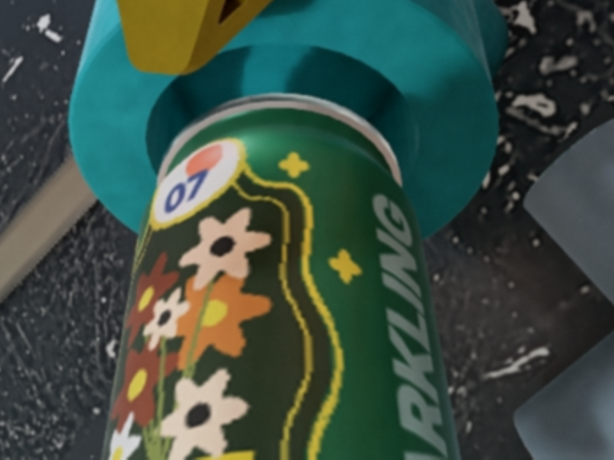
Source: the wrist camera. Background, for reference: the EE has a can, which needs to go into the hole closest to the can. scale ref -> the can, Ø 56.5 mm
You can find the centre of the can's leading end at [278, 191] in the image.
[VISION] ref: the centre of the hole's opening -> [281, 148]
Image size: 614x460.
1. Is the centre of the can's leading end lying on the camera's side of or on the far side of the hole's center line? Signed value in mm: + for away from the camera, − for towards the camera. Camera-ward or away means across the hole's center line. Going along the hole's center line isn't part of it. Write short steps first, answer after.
Leading end at [278, 191], hole at [281, 148]
Gap along the axis ≈ 9.7 mm
Pushed straight in, it lands at [279, 158]
Its miss has a component of 10.2 px away from the camera
Scale that way ≈ 3.12 px/mm
Offset = 10.2 / 3.12 = 3.3 mm
=> 3.3

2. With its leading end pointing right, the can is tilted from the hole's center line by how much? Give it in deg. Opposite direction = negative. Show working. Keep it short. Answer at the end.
Leading end at [278, 191]
50 mm back along its center line: [279, 382]
If it were straight, that would be at [274, 401]
The difference has a component of 4.5 px right
At about 5.69 px/mm, that's 4.5 / 5.69 = 0.8 mm
Its rear end leans asin(0.8 / 50) = 1° that way, so its leading end points left
=> -1

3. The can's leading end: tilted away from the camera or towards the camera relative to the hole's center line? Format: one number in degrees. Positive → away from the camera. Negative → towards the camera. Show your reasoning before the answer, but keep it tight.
Leading end at [278, 191]
50 mm back along its center line: [279, 382]
If it were straight, that would be at [274, 401]
The difference has a component of 17.1 px towards the camera
At about 2.96 px/mm, that's 17.1 / 2.96 = 5.8 mm
Its rear end leans asin(5.8 / 50) = 7° that way, so its leading end points away from the camera
=> 7

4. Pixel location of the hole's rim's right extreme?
[418, 151]

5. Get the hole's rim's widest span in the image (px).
272 px

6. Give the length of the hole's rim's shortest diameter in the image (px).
191 px

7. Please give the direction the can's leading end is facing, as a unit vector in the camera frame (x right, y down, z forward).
[0.02, -0.60, 0.80]

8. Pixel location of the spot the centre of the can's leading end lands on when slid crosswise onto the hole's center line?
[280, 181]
